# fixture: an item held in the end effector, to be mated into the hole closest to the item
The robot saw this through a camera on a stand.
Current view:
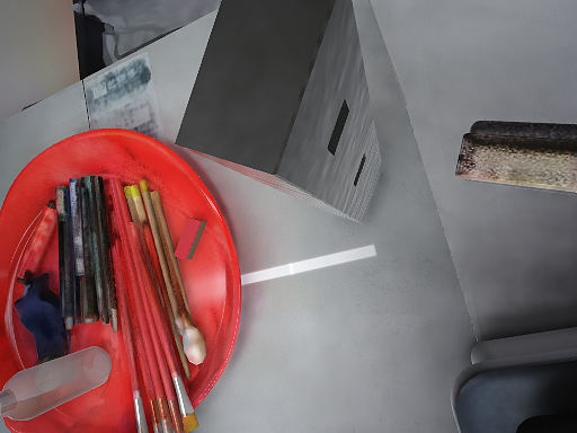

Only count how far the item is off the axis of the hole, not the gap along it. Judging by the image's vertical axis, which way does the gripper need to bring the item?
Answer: Down
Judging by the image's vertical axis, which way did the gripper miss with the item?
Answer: Up
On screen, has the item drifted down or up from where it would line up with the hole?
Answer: Up
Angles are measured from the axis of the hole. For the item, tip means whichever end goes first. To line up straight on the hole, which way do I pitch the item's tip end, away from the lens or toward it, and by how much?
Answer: Toward the lens, 7°
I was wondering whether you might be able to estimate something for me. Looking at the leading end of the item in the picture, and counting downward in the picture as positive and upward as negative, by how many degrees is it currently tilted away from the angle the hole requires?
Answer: +9°
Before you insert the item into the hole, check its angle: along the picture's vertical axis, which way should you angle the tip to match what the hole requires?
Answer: Up
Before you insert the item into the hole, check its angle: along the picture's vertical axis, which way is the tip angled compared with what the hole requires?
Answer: Down
